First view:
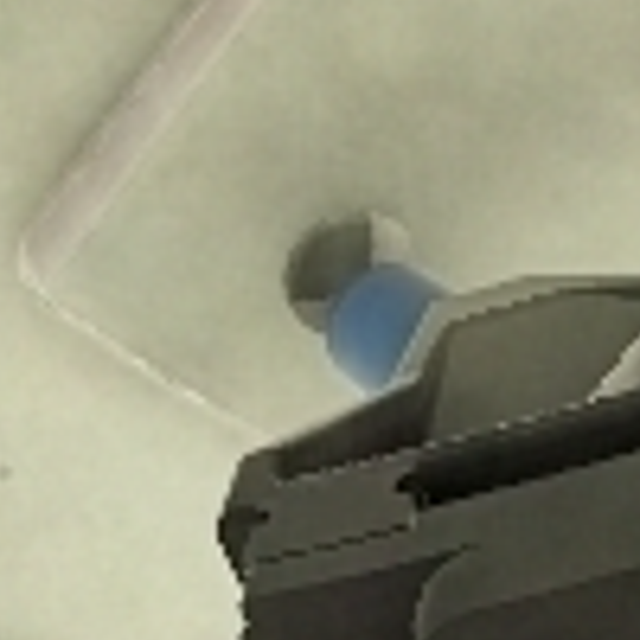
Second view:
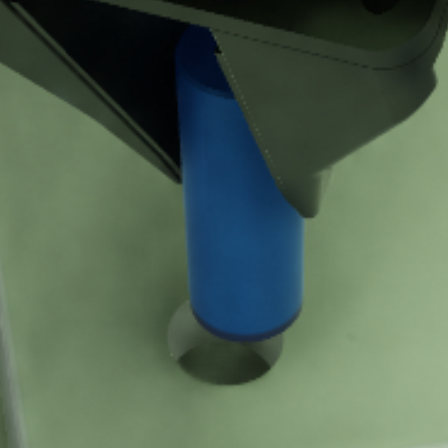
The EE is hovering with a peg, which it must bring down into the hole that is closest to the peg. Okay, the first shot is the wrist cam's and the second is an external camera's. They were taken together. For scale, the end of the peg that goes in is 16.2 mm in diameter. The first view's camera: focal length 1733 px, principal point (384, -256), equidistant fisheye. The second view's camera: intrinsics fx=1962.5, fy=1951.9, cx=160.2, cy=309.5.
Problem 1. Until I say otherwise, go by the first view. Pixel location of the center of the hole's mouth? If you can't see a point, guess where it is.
(349, 274)

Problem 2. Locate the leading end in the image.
(387, 326)

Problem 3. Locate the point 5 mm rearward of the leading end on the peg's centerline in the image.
(403, 337)

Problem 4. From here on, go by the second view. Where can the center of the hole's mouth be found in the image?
(225, 336)

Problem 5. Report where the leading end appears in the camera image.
(246, 299)

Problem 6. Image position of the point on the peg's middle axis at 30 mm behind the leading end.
(241, 156)

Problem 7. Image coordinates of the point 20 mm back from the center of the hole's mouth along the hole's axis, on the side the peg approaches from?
(230, 254)

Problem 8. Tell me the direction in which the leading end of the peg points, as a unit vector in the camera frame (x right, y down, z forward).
[0.06, 0.62, 0.78]

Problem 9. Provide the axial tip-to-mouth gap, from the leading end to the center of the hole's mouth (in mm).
11.5 mm

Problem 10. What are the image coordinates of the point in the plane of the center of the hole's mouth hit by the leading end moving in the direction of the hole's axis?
(242, 345)

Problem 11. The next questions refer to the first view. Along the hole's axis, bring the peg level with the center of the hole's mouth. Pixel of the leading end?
(353, 295)

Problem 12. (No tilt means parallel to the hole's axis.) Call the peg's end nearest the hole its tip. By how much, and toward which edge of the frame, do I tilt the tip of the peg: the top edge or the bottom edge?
5° toward the top edge

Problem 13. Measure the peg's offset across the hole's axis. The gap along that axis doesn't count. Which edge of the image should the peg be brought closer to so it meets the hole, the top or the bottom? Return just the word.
top

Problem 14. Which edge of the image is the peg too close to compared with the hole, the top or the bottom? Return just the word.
bottom
